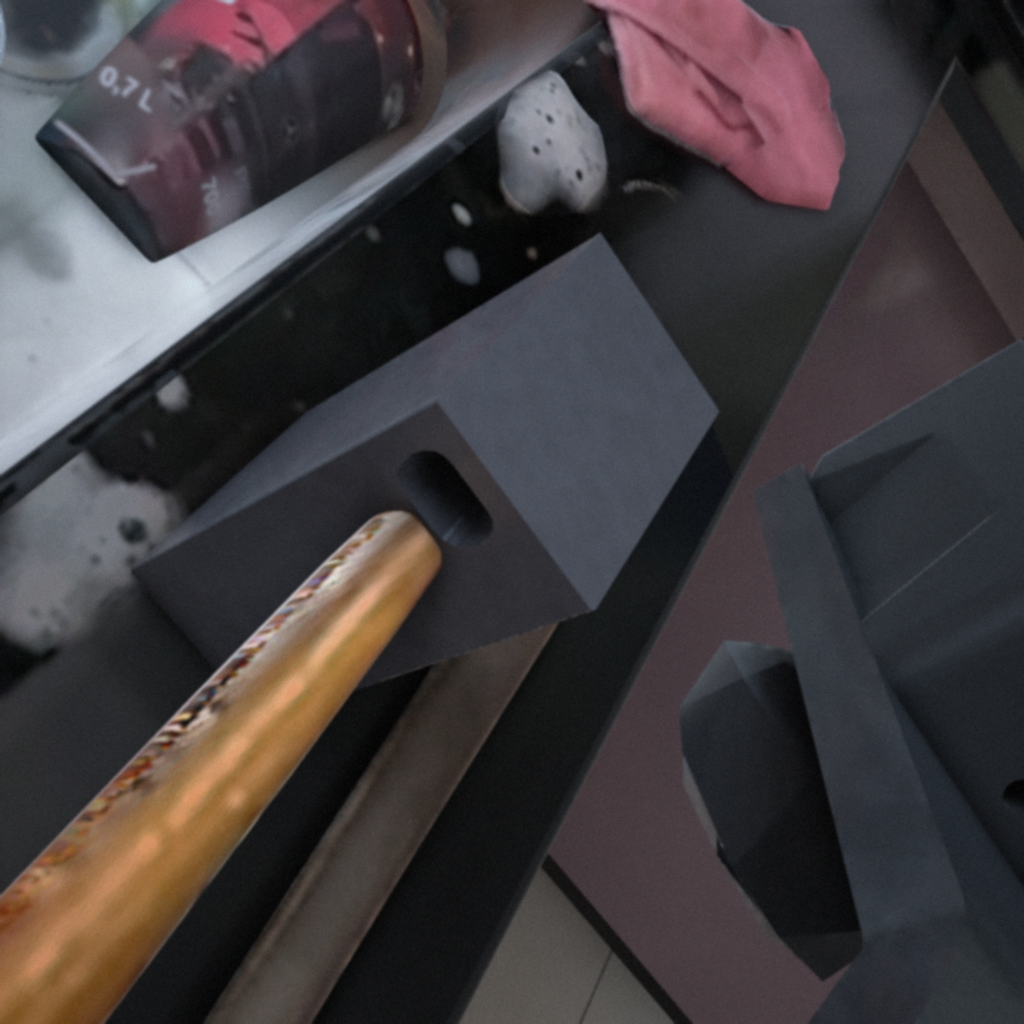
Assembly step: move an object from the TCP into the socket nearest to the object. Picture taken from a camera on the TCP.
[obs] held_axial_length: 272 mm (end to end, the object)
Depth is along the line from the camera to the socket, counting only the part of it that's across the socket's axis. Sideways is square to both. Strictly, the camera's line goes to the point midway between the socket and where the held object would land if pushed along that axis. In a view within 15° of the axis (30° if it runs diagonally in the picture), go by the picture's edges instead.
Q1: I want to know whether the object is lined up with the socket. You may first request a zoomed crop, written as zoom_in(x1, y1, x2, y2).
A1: zoom_in(200, 360, 570, 730)
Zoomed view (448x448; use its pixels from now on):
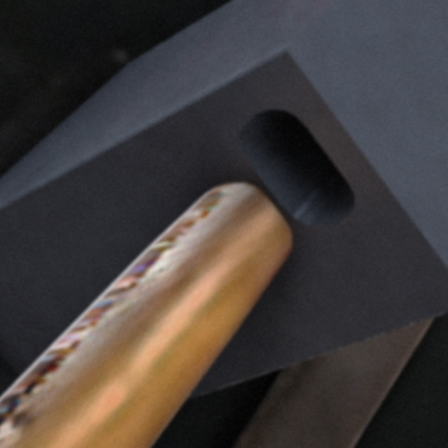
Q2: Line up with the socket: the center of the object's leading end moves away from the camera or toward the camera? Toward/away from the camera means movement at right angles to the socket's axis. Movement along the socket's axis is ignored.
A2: toward
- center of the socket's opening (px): x=295, y=169
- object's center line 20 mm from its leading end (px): x=156, y=330
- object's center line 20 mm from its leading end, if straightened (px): x=157, y=327
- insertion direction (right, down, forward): [0.43, -0.55, 0.71]
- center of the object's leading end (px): x=254, y=215
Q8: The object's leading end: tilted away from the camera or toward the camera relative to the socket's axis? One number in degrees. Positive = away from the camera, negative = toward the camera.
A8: -1
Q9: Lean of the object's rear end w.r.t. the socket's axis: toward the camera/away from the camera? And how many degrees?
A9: away, 1 degree
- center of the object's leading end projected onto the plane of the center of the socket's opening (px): x=255, y=214
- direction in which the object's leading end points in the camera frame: [0.44, -0.57, 0.70]
